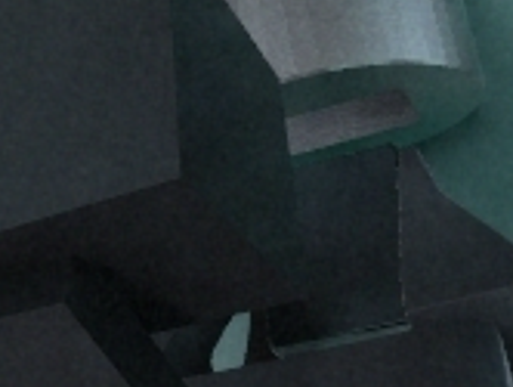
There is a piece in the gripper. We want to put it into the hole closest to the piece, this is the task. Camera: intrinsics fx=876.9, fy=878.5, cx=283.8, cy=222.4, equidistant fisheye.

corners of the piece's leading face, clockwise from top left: [248, 175], [395, 137], [418, 180], [286, 212]
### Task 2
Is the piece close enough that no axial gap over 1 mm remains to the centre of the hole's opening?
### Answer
no
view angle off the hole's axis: 73 degrees
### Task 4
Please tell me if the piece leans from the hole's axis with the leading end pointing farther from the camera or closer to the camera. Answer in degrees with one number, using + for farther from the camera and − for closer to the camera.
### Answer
11
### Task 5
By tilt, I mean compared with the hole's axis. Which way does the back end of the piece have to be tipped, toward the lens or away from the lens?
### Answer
Away from the lens
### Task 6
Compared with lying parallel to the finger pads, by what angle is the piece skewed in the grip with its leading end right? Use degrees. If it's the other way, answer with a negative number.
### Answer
1
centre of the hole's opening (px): [335, 125]
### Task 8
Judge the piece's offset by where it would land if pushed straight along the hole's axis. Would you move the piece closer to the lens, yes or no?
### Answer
Yes
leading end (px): [337, 178]
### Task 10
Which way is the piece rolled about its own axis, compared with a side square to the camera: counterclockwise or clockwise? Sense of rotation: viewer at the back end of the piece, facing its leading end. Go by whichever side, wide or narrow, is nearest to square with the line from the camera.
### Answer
counterclockwise
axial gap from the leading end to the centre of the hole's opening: 7.8 mm
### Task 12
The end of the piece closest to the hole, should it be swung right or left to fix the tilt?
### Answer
It should be swung left.
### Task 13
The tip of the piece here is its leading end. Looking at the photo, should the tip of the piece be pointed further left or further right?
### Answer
It should be pointed further left.
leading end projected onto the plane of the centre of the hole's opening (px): [330, 145]
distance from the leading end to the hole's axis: 14.4 mm
